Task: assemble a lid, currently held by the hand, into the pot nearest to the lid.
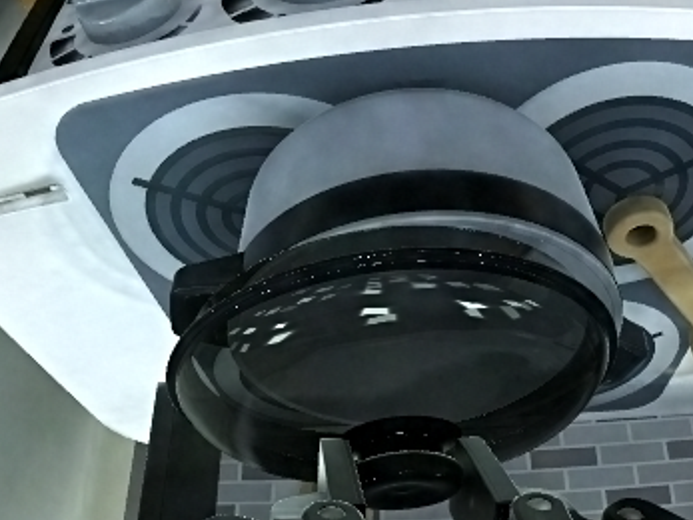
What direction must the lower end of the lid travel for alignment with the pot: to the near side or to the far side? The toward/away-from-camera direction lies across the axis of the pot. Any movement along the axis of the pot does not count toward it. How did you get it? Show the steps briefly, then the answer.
Leading end at (391, 356), pot at (427, 351)
Gap along the axis ≈ 14.2 mm
Pushed straight in, it lands at (389, 312)
Its miss has a component of 40.6 px to the near side
Scale that way ≈ 1.77 px/mm
Offset = 40.6 / 1.77 = 22.9 mm
So: far side
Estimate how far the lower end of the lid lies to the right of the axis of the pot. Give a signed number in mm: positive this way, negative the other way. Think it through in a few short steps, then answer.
Leading end at (391, 356), pot at (427, 351)
Gap along the axis ≈ 14.2 mm
Pushed straight in, it lands at (389, 312)
Its miss has a component of 35.0 px left
Scale that way ≈ 3.35 px/mm
Offset = 35.0 / 3.35 = 10.4 mm
So: -10.4
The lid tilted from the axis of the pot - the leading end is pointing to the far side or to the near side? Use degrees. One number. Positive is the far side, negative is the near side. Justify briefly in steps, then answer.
Leading end at (391, 356)
30 mm back along its center line: (401, 460)
If it were straight, that would be at (394, 460)
The difference has a component of 0.8 px to the far side
At about 1.4 px/mm, that's 0.8 / 1.4 = 0.6 mm
Its rear end leans asin(0.6 / 30) = 1° that way, so its leading end points to the near side
So: -1
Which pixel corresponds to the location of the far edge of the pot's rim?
(427, 427)
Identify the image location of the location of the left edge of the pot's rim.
(242, 361)
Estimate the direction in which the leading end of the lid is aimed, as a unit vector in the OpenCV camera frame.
[0.01, -0.89, 0.45]
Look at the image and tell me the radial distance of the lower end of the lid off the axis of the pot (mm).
25.2
